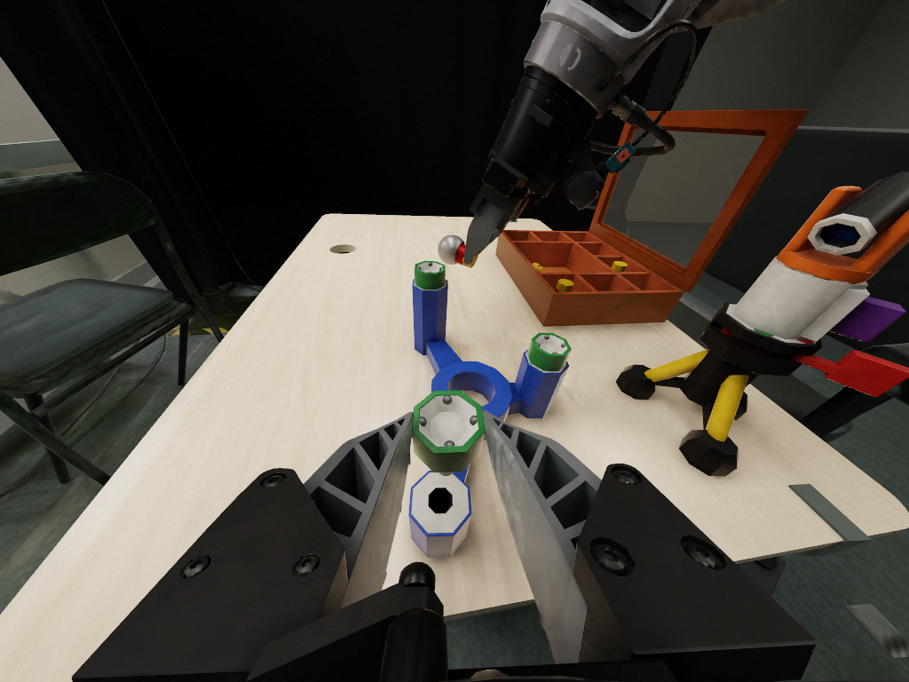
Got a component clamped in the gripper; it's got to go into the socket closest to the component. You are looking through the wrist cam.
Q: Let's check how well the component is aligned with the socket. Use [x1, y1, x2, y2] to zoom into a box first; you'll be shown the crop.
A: [370, 400, 520, 550]
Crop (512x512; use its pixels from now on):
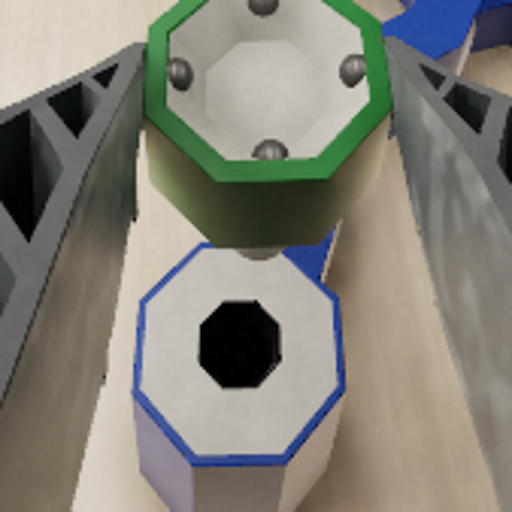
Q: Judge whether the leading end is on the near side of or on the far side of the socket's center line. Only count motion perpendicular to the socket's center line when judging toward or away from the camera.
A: Far side
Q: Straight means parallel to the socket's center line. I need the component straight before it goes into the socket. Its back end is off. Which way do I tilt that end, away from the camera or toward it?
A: Away from the camera.
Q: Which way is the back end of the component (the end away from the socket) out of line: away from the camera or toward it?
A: Toward it
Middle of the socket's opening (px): [239, 343]
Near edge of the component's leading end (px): [256, 264]
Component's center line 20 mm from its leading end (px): [262, 165]
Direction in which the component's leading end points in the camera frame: [-0.04, 0.75, 0.66]
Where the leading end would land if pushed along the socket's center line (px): [251, 321]
